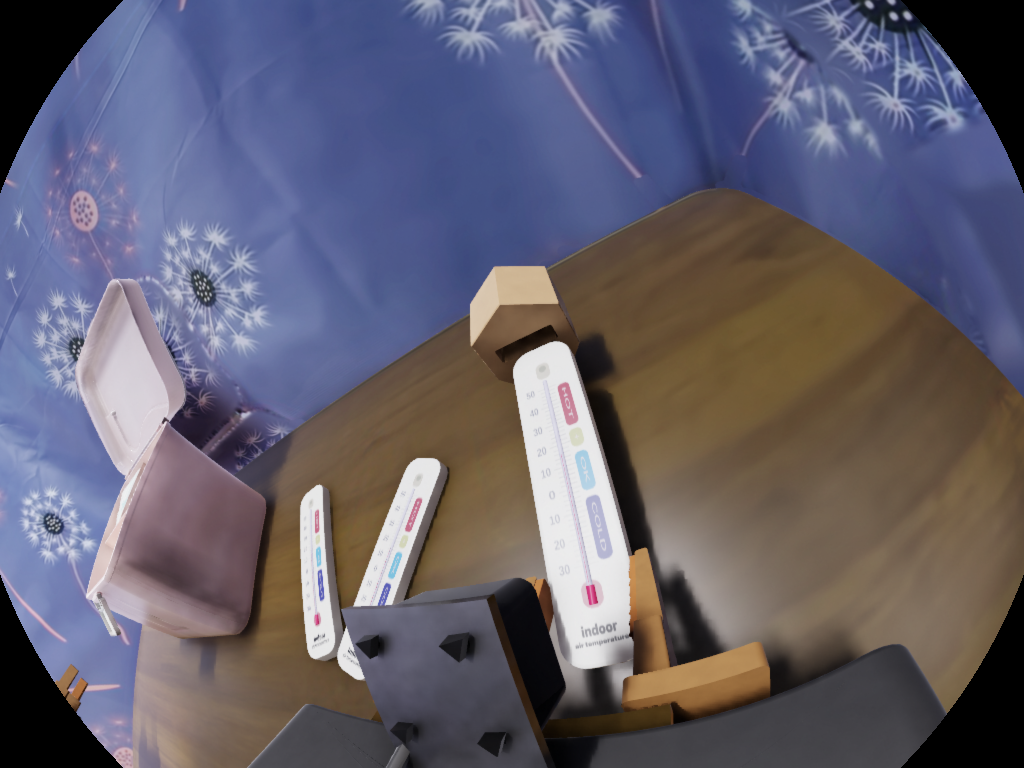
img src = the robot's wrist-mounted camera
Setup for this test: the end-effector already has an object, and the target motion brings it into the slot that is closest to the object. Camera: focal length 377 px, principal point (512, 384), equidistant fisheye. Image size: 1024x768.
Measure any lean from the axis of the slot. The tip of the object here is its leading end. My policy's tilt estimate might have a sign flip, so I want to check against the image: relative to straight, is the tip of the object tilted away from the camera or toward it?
The tip is tilted toward the camera.
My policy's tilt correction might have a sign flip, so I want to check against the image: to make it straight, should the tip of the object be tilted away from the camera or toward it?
The tip should be tilted away from the camera.
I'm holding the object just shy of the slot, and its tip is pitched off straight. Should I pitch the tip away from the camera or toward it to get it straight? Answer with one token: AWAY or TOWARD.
AWAY
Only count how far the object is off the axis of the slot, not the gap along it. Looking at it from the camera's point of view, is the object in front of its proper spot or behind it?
behind
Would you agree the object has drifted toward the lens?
No
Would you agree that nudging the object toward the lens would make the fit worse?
No
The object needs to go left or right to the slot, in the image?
Left
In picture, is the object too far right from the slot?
Yes
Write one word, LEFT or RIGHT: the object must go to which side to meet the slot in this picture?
LEFT
